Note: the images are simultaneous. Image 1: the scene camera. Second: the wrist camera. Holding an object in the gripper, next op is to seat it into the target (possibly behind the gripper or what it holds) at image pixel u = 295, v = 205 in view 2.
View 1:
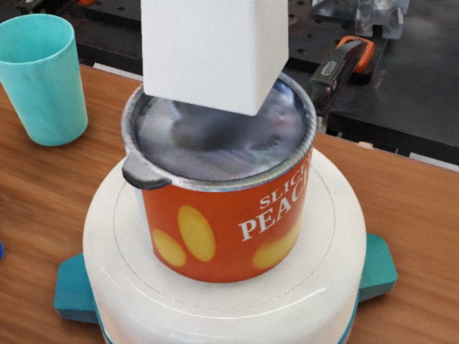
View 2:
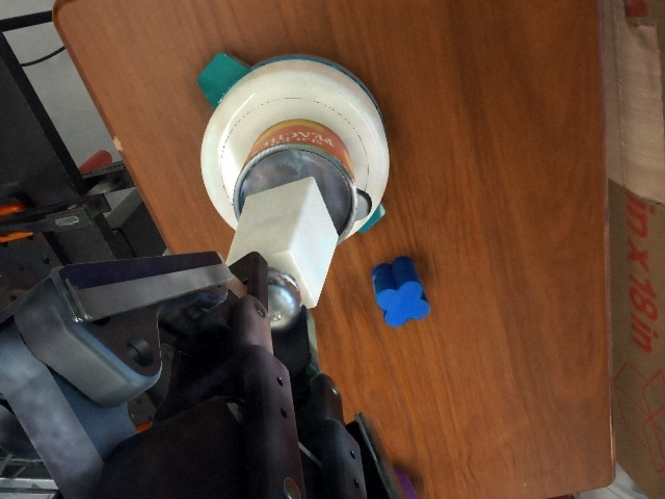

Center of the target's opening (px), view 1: (218, 114)
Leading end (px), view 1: (219, 77)
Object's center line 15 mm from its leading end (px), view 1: (218, 32)
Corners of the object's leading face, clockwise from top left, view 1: (189, 43), (289, 60), (256, 118), (142, 95)
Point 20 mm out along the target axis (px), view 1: (217, 65)
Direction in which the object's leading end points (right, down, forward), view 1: [0.01, 0.76, 0.65]
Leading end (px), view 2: (293, 216)
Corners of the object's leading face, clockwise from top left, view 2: (245, 195), (313, 174), (339, 237), (275, 255)
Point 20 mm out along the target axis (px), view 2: (293, 221)
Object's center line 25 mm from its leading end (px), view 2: (285, 243)
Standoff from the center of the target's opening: 1.52 cm
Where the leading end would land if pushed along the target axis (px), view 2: (295, 204)
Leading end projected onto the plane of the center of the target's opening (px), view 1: (220, 114)
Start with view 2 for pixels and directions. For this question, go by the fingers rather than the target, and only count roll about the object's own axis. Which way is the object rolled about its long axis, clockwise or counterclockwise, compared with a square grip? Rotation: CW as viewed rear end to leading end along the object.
Clockwise
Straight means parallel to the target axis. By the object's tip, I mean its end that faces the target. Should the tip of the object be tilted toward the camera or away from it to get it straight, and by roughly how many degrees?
Away from the camera, 5°
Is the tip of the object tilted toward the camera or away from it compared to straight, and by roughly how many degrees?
Toward the camera, 5°
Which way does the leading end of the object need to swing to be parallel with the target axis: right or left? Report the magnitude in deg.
Left, 4 deg
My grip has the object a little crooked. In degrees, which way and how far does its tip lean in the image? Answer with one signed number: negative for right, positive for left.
-4°
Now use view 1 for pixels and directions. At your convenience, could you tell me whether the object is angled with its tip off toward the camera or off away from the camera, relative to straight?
Toward
